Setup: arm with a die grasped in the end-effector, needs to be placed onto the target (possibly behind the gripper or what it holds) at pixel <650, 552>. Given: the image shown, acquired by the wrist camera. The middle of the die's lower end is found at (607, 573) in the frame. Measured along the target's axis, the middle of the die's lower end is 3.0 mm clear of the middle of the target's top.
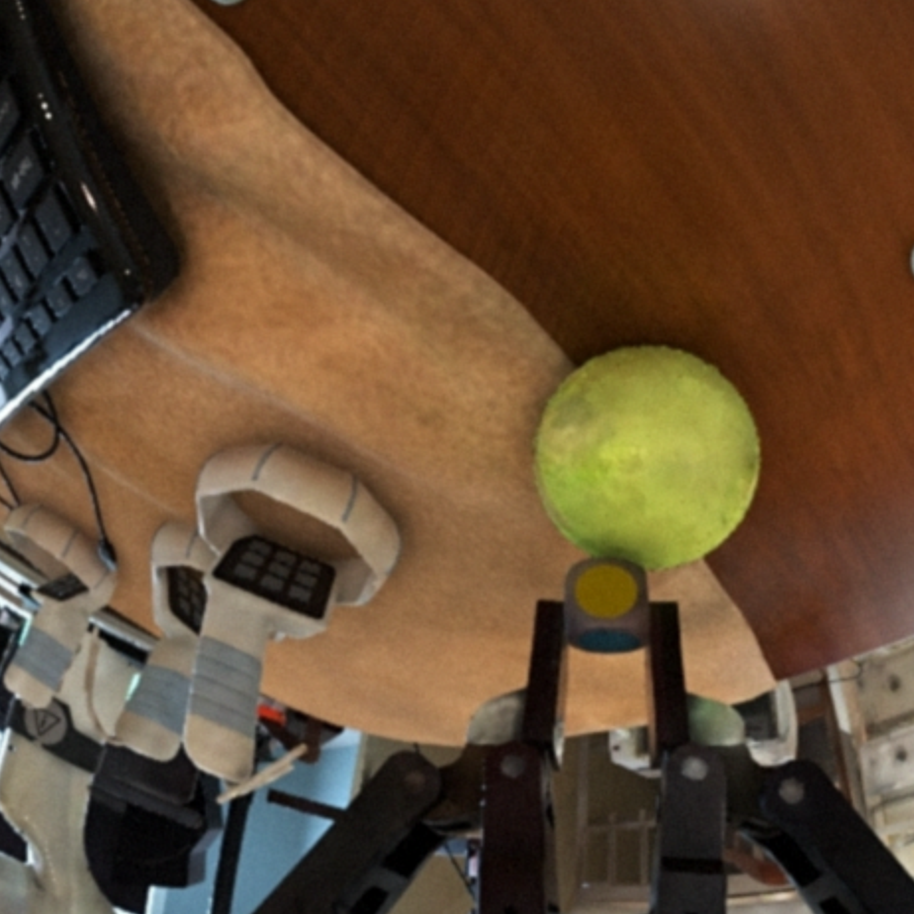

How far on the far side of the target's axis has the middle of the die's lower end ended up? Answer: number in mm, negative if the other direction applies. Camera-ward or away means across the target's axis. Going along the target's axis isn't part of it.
5.3
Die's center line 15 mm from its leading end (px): (606, 626)
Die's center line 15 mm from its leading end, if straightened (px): (606, 625)
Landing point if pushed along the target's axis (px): (607, 563)
